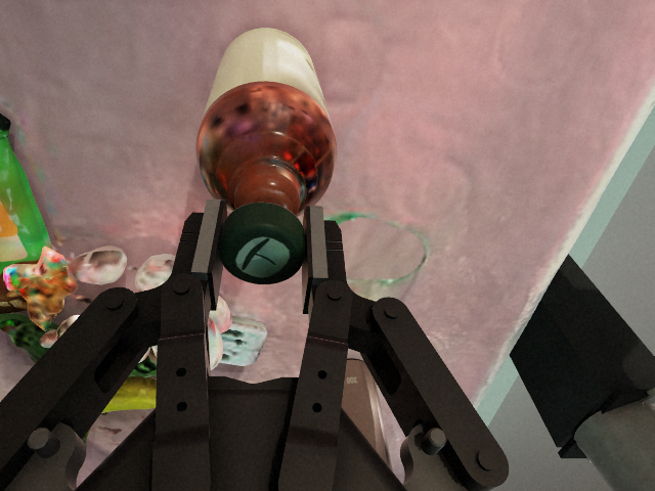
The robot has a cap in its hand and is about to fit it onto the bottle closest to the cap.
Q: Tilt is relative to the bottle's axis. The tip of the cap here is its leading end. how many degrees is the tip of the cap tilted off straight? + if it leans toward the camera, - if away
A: +2°

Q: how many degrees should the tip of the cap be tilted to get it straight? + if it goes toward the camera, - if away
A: -2°

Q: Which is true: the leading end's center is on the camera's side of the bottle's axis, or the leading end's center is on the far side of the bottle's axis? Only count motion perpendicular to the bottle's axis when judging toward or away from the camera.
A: far side

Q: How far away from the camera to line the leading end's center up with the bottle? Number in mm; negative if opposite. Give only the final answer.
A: -5.1
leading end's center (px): (264, 232)
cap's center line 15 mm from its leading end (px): (263, 257)
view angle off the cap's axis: 38 deg
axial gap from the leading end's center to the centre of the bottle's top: 6.8 mm
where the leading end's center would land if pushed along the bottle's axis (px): (265, 222)
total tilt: 2 deg
